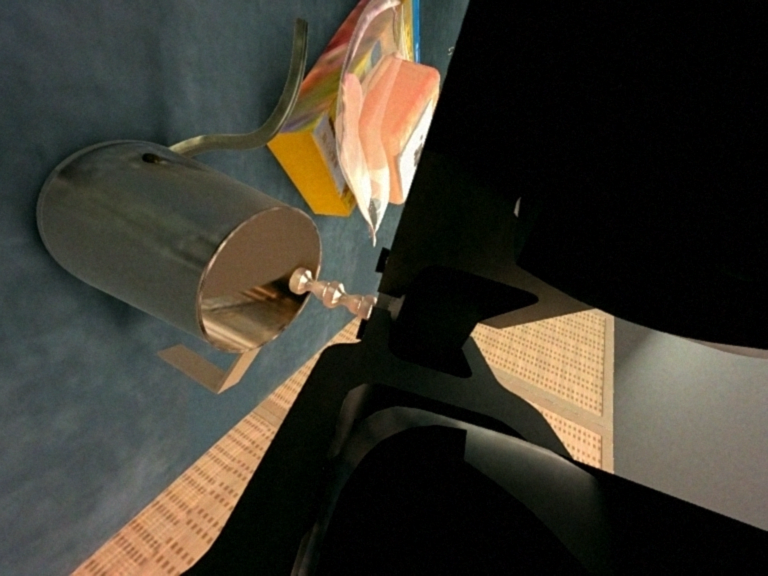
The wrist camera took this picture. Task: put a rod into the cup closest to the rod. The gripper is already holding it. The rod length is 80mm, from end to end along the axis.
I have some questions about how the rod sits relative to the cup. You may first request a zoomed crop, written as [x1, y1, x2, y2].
[100, 90, 420, 410]
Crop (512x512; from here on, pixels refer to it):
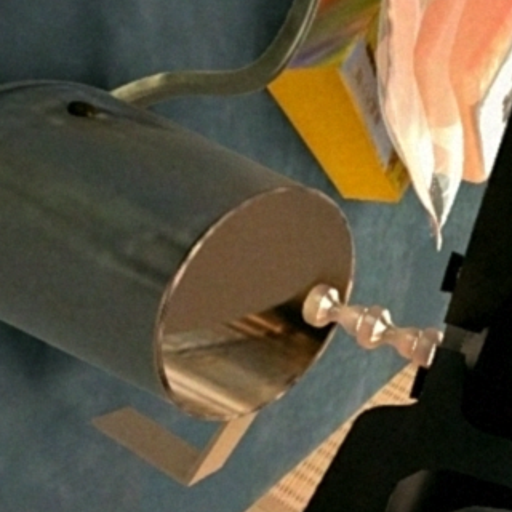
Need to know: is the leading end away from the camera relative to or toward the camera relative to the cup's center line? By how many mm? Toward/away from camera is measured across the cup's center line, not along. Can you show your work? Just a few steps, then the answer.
Leading end at (314, 302), cup at (279, 308)
Gap along the axis ≈ 5.8 mm
Pushed straight in, it lands at (297, 294)
Its miss has a component of 9.2 px away from the camera
Scale that way ≈ 2.27 px/mm
Offset = 9.2 / 2.27 = 4.1 mm
Final answer: away, 4.1 mm
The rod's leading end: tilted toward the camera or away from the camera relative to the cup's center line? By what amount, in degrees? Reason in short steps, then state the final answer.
If it were straight, the rod would be seen about 57° from end-on
It's seen about 64° from end-on
Its rear end leans 64 - 57 = 7° away from the camera, so its leading end points toward the camera
Final answer: toward, 7°
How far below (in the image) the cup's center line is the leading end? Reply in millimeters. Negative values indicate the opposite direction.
-5.4
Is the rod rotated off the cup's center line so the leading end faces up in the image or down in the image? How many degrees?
down, 3°
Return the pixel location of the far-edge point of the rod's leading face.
(322, 307)
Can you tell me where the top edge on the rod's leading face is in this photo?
(323, 283)
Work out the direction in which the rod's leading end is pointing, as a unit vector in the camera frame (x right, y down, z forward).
[-0.92, -0.36, 0.15]
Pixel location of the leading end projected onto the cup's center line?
(296, 316)
